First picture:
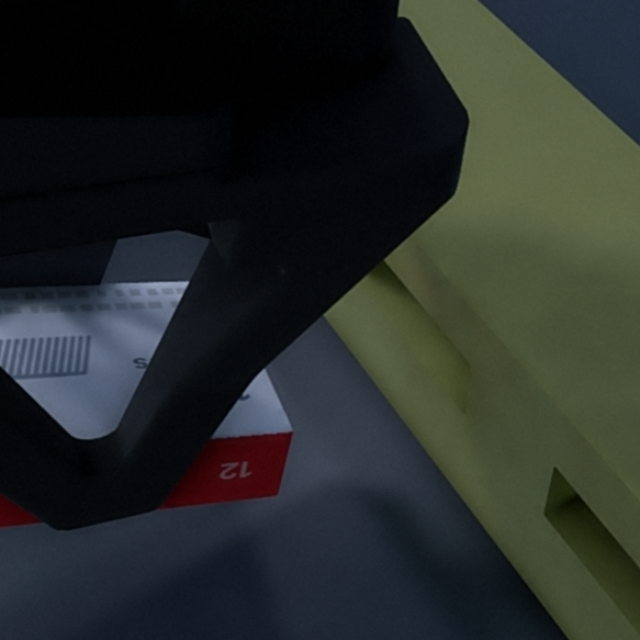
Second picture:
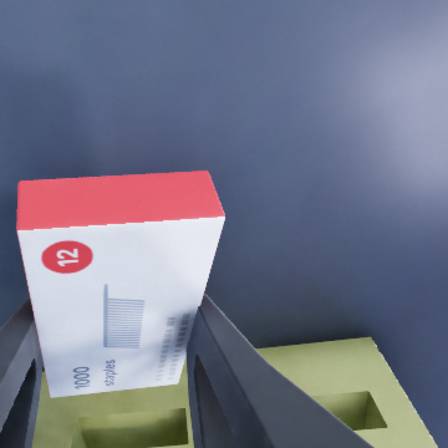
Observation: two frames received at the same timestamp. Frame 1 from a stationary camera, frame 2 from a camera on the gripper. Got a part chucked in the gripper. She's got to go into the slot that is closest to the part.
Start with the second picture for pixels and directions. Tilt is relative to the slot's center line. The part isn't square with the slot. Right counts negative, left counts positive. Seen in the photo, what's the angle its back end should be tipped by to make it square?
8°

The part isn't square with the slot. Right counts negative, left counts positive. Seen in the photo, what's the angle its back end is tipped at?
-8°

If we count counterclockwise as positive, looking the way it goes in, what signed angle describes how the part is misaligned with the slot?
8°

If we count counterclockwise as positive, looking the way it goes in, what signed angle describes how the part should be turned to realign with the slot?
-8°

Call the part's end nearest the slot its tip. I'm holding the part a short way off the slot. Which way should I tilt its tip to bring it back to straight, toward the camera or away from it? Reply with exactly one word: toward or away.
toward
